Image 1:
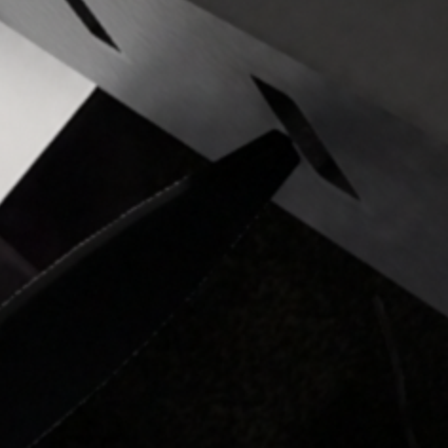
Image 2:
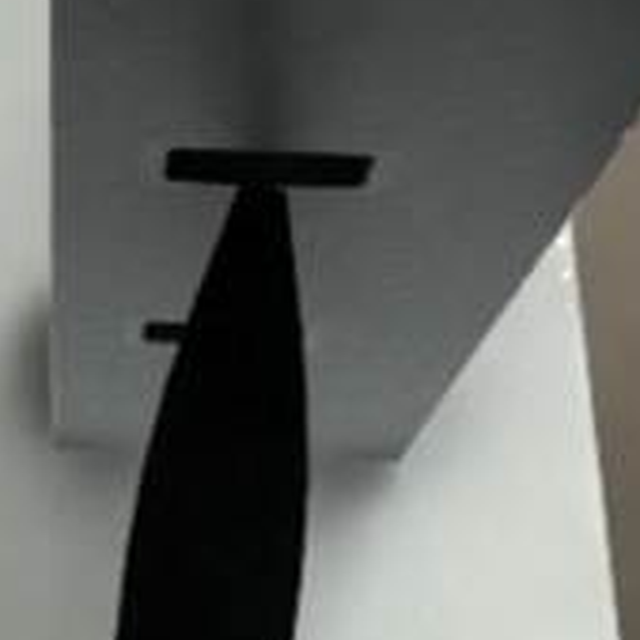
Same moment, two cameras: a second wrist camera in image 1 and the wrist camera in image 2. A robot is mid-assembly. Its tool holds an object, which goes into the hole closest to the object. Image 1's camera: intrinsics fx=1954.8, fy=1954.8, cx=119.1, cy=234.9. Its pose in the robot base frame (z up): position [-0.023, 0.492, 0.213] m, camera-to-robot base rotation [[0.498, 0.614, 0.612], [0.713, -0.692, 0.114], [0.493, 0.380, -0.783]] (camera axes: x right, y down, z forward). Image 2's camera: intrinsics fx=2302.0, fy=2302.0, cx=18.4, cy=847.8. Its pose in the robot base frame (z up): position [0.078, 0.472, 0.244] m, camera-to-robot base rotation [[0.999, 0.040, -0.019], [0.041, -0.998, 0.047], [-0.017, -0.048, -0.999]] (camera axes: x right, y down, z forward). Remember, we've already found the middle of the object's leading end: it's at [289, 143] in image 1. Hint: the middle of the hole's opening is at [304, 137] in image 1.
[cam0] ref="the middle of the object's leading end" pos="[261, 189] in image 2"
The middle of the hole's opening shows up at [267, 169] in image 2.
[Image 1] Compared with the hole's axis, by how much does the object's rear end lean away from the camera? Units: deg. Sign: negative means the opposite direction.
-3
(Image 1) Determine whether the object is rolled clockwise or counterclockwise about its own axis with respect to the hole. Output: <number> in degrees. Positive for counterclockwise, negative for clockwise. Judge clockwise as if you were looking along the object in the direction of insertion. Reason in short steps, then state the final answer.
Across its leading end, its midline runs from [280, 127] to [298, 159]
Matched to the hole, that would run from [280, 127] to [298, 159]
So it's rolled about 0°
=> 0
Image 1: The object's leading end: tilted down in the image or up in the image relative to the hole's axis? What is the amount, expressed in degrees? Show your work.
Leading end at [289, 143]
30 mm back along its center line: [48, 352]
If it were straight, that would be at [60, 367]
The difference has a component of 18.4 px up in the image
At about 10.93 px/mm, that's 18.4 / 10.93 = 1.7 mm
Its rear end leans asin(1.7 / 30) = 3° that way, so its leading end points down in the image
=> Down, 3°
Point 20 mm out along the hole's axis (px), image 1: [152, 286]
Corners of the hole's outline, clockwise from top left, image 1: [244, 70], [291, 97], [363, 203], [316, 174]
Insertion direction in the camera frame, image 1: [0.71, -0.69, 0.11]
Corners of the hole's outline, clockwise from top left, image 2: [167, 147], [377, 154], [363, 190], [162, 183]
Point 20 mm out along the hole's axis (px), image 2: [257, 434]
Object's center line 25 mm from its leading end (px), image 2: [223, 518]
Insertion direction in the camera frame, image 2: [0.04, -1.00, 0.05]
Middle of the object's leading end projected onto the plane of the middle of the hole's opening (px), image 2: [262, 171]
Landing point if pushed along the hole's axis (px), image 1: [299, 133]
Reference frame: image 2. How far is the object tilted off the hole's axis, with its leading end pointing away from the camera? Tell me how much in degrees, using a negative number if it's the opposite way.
1
